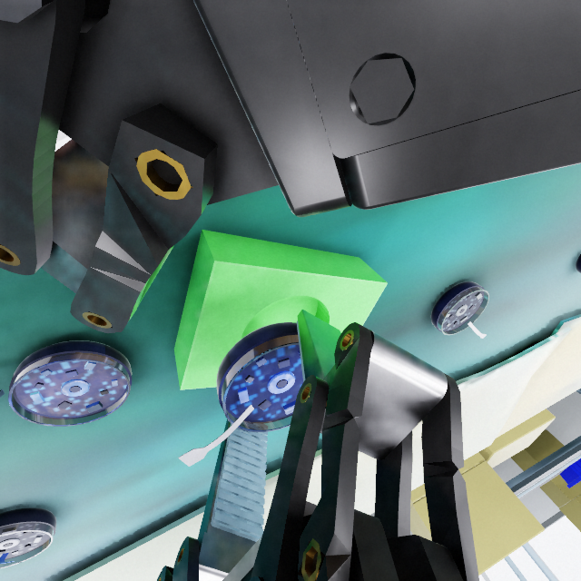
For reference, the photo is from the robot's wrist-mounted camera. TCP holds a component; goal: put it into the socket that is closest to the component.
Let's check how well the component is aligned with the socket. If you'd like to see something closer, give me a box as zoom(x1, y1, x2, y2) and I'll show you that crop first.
zoom(100, 230, 440, 570)
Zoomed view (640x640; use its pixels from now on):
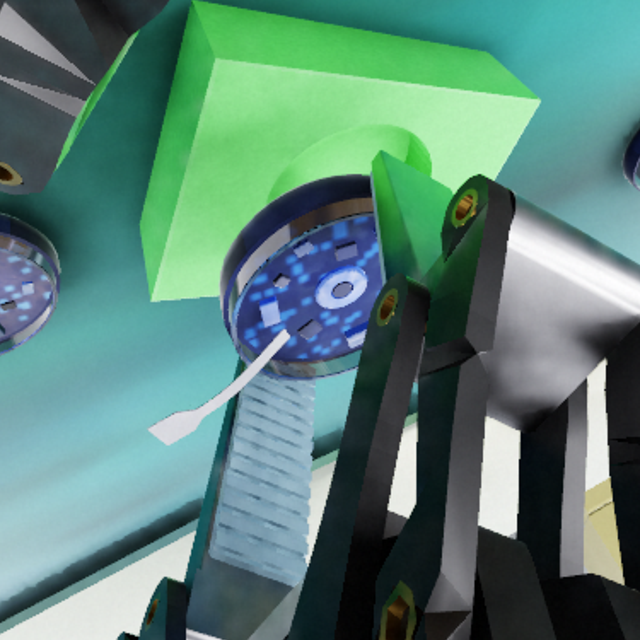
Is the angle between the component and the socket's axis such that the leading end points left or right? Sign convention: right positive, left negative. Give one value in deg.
0
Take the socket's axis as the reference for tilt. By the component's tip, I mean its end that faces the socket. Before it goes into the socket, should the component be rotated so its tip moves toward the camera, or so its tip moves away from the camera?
It should be rotated so its tip moves toward the camera.
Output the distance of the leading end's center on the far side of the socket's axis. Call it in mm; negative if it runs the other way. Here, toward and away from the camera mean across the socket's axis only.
-22
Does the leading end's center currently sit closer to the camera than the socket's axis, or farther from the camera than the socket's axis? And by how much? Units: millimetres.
Closer, 22 mm
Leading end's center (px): (325, 251)
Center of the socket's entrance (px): (352, 197)
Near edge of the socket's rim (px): (324, 137)
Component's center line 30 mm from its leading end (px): (360, 331)
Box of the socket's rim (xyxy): [264, 123, 431, 259]
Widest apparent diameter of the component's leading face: 201 px
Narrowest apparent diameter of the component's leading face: 135 px
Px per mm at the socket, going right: 2.7
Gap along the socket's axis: 33 mm
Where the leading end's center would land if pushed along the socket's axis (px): (292, 180)
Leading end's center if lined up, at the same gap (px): (389, 263)
